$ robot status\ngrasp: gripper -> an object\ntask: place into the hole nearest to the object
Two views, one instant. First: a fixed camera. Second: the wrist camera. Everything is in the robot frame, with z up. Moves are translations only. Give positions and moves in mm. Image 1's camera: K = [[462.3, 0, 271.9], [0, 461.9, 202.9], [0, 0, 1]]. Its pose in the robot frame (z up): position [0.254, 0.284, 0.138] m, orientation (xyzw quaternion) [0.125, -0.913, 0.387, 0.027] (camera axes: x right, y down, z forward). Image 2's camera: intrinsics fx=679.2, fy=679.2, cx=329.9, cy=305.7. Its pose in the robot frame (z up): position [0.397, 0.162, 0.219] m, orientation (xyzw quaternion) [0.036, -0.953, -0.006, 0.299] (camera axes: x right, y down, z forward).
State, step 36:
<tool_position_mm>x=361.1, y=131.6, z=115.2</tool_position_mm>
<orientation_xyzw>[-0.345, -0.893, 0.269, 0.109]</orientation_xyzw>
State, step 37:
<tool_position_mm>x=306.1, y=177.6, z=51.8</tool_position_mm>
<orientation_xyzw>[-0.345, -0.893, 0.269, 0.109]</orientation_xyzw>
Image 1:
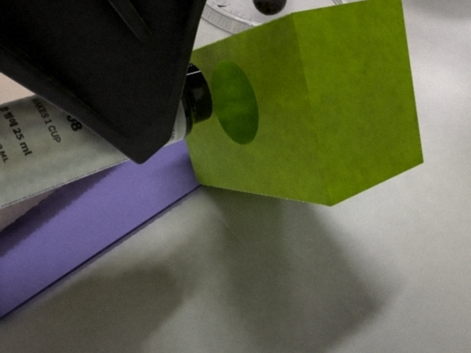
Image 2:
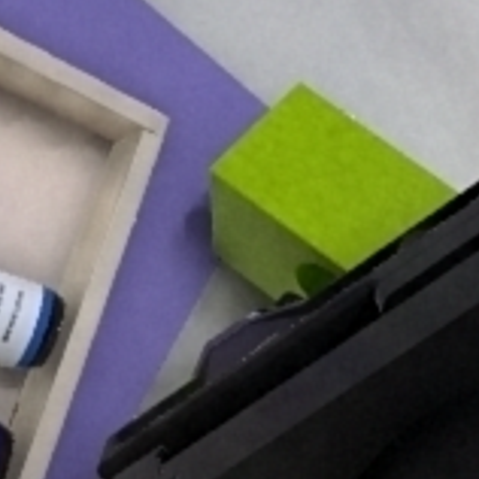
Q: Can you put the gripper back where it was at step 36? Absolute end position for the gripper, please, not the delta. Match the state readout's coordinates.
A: x=361.1, y=131.6, z=115.2
